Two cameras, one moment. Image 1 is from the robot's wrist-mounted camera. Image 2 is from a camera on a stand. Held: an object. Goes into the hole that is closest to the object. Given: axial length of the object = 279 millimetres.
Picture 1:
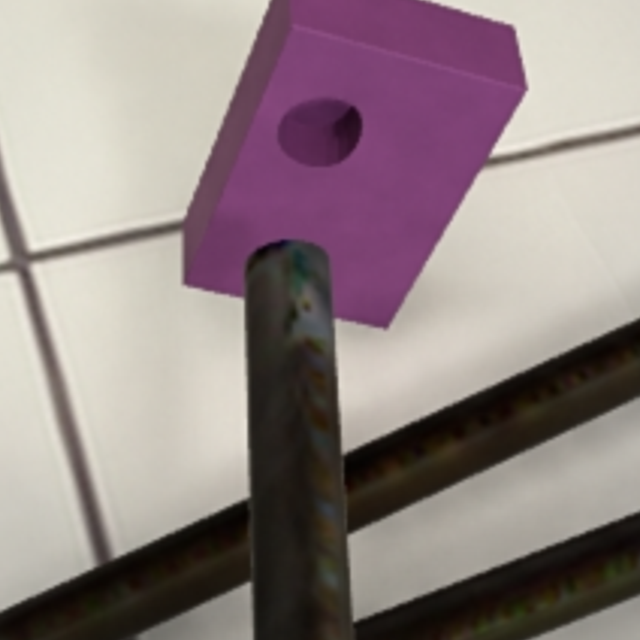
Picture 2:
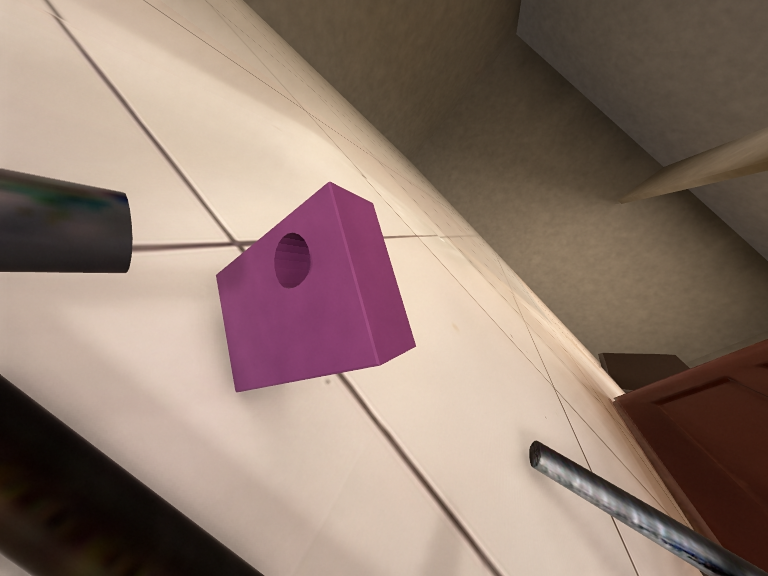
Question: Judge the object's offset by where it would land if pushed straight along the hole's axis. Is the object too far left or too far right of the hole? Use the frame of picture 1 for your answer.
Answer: left
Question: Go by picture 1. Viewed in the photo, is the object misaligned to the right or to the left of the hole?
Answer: Left
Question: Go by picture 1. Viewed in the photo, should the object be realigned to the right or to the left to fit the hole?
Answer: Right
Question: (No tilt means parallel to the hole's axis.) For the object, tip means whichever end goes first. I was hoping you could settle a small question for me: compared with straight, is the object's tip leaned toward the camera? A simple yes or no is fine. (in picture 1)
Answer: Yes
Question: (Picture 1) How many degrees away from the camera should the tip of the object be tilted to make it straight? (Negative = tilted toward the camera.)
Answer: 3°
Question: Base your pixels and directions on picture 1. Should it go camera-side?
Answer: Yes.
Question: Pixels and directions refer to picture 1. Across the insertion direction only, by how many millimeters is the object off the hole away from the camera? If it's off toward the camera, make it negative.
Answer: +4.5 mm
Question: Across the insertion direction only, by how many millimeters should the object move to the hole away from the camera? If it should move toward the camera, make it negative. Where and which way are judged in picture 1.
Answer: -4.5 mm
